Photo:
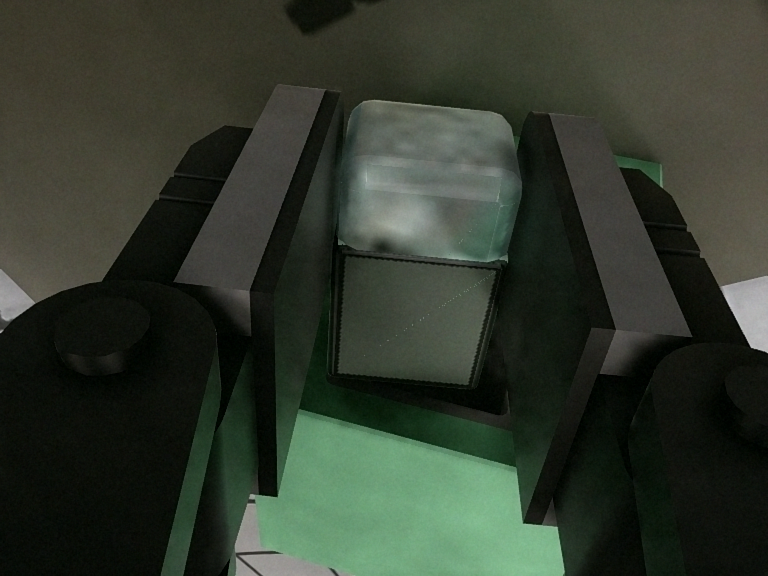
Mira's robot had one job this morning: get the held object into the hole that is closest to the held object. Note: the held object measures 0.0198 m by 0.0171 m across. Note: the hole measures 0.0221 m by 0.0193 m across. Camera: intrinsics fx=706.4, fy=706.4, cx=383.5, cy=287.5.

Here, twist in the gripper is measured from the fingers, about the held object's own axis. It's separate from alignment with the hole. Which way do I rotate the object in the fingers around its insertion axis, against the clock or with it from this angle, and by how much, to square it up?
With the clock, 2°
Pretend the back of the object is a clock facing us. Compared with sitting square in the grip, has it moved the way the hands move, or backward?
It has moved backward, 2°.
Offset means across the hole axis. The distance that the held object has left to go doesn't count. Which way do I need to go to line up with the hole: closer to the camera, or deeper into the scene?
Deeper into the scene.
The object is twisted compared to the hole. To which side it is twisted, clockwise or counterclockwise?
Counterclockwise
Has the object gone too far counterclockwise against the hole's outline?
Yes
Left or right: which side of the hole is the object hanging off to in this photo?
left
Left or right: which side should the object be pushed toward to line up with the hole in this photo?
right
